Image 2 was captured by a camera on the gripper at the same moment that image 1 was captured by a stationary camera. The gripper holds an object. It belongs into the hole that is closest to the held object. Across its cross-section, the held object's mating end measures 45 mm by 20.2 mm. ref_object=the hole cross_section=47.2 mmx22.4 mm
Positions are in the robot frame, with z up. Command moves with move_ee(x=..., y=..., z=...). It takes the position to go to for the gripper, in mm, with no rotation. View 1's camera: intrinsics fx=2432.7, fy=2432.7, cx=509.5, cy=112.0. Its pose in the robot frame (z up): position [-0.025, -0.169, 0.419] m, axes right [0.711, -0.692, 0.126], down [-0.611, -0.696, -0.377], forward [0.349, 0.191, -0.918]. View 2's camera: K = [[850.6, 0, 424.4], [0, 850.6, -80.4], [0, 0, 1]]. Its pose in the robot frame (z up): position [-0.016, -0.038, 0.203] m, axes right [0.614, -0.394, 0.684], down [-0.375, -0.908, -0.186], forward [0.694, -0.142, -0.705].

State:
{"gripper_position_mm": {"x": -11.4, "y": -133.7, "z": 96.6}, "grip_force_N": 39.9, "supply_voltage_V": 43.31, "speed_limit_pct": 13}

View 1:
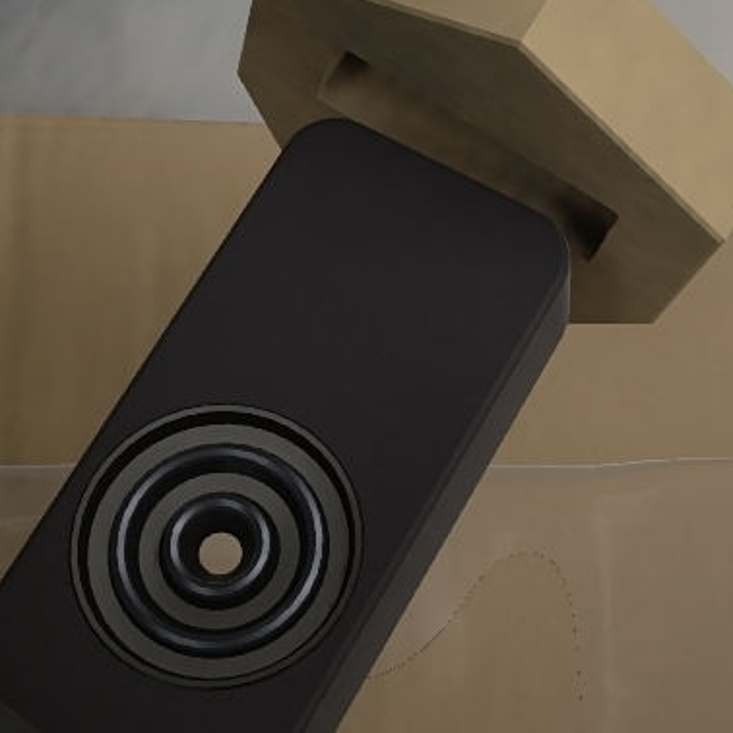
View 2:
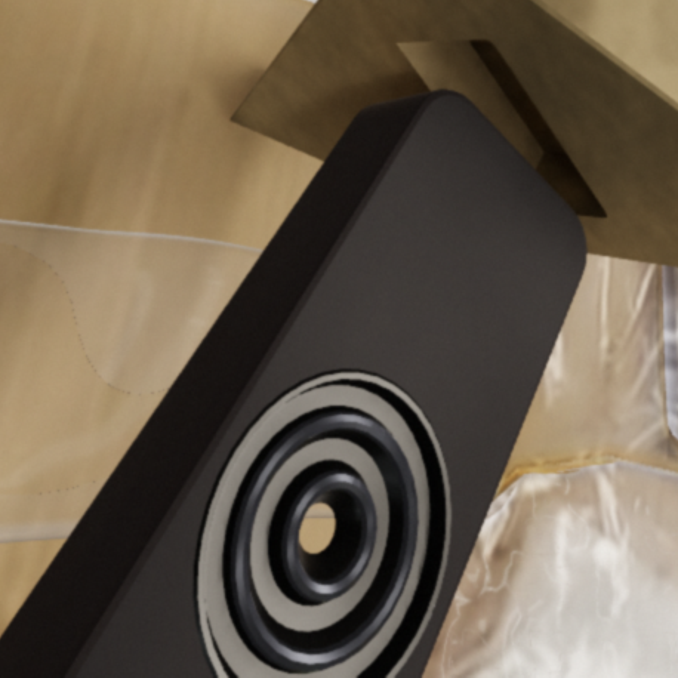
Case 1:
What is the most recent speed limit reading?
13%
